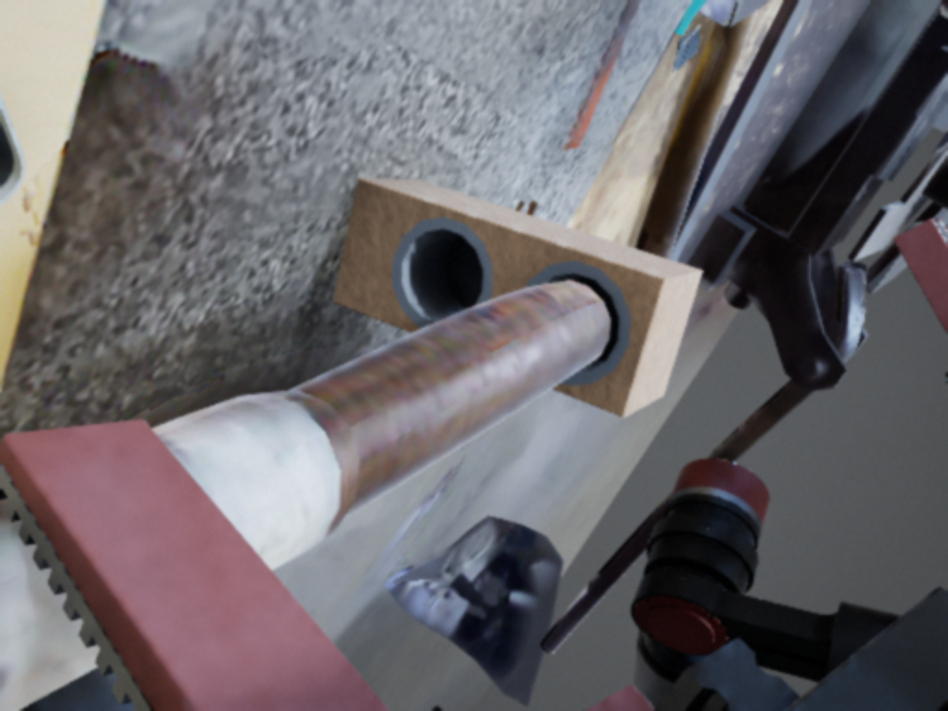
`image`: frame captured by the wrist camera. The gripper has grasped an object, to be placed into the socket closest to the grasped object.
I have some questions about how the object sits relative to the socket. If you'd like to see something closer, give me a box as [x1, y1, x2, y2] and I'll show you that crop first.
[330, 120, 670, 460]
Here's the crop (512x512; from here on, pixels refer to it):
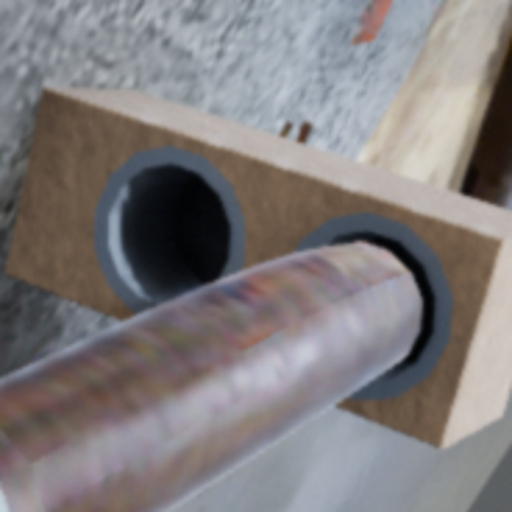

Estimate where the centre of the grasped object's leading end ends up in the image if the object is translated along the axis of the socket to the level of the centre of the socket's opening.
[364, 306]

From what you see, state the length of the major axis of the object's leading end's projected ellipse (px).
133 px

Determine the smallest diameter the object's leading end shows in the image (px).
121 px

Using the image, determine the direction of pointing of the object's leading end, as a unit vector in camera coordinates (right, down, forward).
[0.45, -0.20, 0.87]

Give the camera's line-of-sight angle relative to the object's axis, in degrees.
24°

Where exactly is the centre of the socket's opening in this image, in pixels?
[363, 307]

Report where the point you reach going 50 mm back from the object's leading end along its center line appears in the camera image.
[244, 363]

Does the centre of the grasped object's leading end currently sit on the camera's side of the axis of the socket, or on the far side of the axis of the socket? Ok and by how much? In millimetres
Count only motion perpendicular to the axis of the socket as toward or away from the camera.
Camera's side, 0.2 mm

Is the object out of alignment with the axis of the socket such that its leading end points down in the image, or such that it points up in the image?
Up

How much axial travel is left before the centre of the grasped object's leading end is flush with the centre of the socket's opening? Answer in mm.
2.3 mm

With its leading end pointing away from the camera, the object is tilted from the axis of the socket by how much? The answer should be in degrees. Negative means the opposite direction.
0

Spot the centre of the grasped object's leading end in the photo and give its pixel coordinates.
[359, 308]
